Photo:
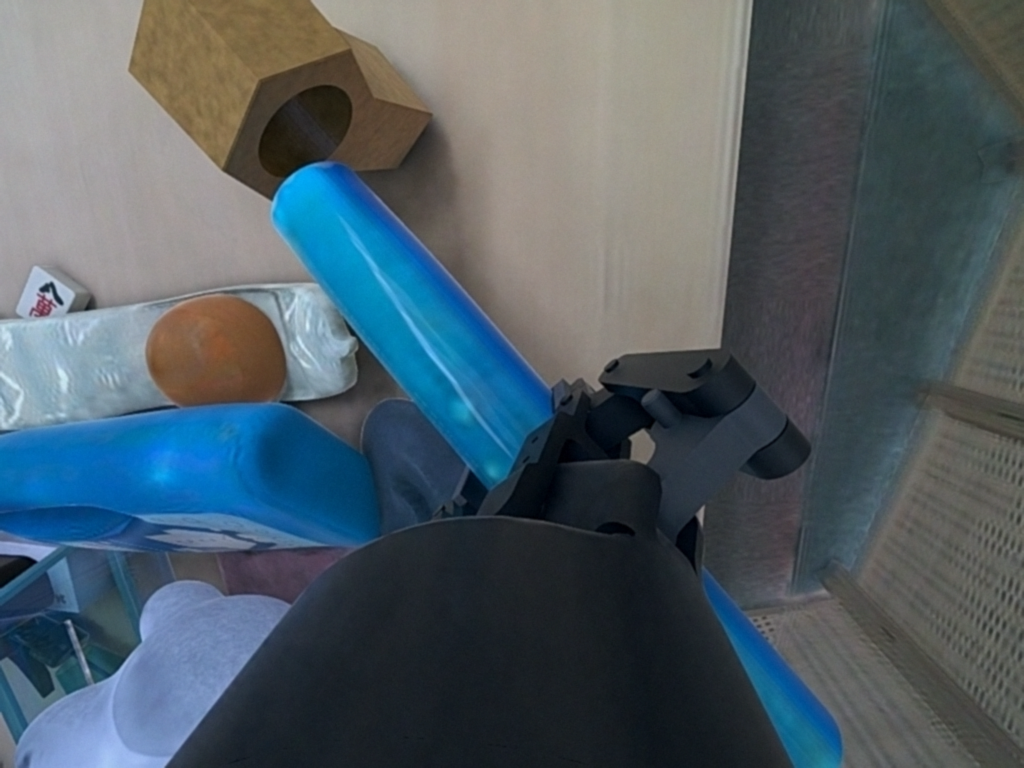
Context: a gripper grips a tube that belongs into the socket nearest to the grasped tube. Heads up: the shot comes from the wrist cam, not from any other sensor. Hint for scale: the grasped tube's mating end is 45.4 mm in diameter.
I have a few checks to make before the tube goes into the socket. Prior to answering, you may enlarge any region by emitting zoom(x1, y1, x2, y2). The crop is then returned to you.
zoom(150, 30, 680, 560)
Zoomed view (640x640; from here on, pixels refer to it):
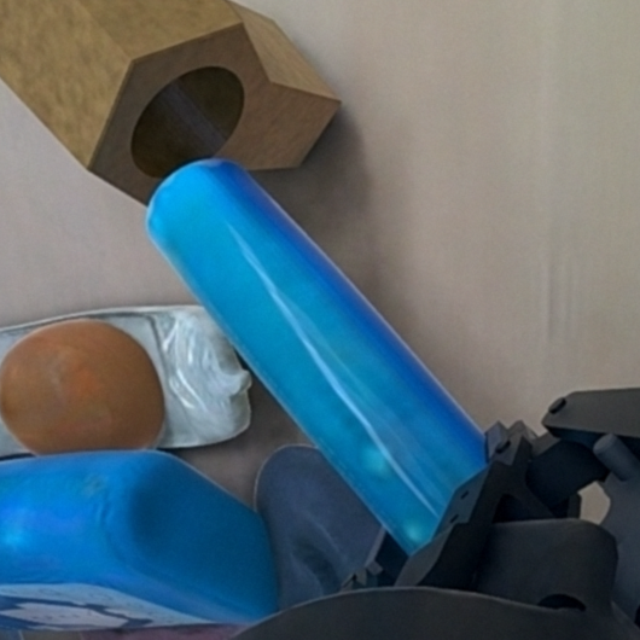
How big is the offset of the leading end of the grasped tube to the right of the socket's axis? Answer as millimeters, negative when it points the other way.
-17.3
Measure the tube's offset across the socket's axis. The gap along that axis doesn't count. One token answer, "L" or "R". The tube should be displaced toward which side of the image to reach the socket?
R
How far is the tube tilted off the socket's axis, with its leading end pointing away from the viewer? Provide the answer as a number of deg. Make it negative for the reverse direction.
14
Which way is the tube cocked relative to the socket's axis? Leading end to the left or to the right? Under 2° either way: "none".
none
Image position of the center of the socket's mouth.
(191, 126)
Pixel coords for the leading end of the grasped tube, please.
(201, 208)
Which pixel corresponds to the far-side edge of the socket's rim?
(213, 155)
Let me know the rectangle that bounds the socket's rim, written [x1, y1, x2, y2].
[131, 66, 244, 178]
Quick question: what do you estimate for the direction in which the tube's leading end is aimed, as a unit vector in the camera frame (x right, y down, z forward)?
[-0.65, -0.75, 0.12]
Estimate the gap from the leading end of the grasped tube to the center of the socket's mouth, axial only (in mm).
22.3 mm
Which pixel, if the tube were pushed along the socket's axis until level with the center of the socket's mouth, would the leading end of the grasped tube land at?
(157, 160)
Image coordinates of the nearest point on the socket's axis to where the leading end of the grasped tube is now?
(234, 175)
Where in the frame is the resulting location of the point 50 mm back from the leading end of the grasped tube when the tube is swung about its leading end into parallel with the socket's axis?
(295, 311)
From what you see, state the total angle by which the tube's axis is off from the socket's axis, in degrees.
14°
